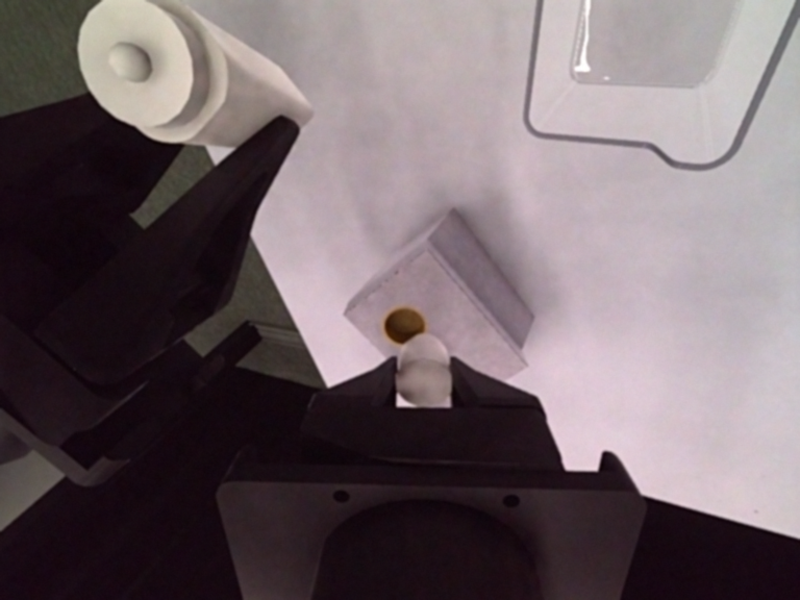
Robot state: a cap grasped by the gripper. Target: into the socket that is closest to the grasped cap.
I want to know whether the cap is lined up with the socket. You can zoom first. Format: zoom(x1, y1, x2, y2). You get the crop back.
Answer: zoom(350, 270, 500, 420)
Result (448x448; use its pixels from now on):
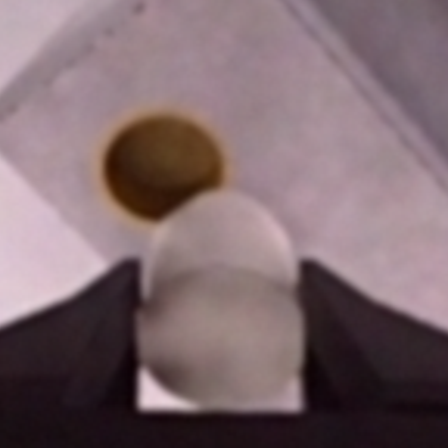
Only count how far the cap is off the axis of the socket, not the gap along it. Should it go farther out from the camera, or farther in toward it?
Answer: Farther out from the camera, 4.1 mm.
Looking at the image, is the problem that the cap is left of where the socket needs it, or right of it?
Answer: It's right of it.
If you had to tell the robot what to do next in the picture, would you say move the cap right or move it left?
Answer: I'd say move it left.
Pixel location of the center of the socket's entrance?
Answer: [163, 170]
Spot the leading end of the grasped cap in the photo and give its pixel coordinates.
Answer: [220, 252]
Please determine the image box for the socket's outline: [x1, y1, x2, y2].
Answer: [102, 115, 223, 223]
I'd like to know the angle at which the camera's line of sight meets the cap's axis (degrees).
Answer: 31 deg
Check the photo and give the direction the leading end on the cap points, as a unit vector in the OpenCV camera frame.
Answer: [0.05, -0.39, 0.92]
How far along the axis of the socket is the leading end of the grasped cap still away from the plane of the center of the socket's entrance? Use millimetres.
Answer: 37.7 mm
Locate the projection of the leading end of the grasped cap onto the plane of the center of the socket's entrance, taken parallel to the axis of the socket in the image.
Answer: [220, 154]
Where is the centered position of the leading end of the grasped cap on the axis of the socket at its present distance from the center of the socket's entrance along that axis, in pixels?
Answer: [154, 269]
